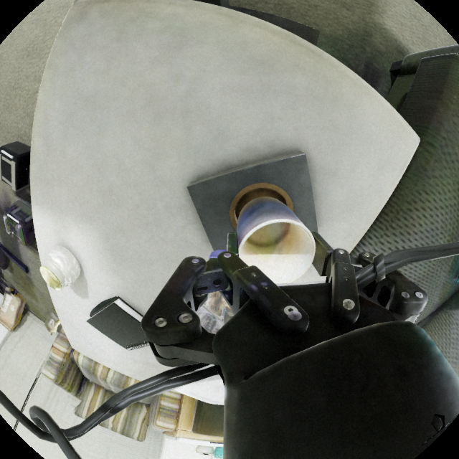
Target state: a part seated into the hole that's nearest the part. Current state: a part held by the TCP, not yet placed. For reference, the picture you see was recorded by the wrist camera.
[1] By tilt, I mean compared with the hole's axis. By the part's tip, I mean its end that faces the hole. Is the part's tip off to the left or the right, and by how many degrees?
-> The left, 4.4°

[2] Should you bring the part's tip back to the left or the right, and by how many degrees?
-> The right, 4.4°
